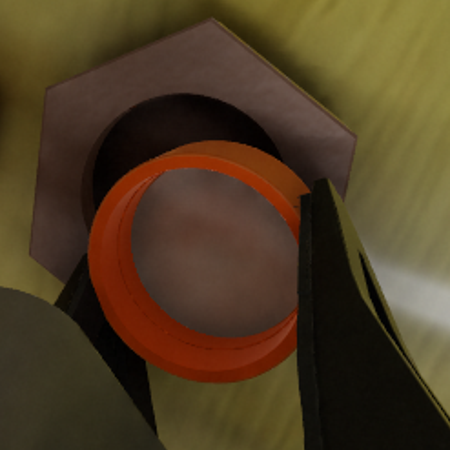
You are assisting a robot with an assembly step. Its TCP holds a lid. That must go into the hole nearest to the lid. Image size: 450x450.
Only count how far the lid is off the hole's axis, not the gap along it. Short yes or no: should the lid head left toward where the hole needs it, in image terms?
Yes
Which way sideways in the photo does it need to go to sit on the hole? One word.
left
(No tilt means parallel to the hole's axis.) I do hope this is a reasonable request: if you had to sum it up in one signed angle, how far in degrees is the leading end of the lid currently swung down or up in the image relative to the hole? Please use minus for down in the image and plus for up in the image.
+2°
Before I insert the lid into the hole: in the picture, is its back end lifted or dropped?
Dropped
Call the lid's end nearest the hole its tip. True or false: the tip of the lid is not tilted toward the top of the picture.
False
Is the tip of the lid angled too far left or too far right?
Too far right
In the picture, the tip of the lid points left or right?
right
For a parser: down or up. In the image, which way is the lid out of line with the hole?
down
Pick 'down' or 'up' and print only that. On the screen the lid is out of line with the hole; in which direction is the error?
down
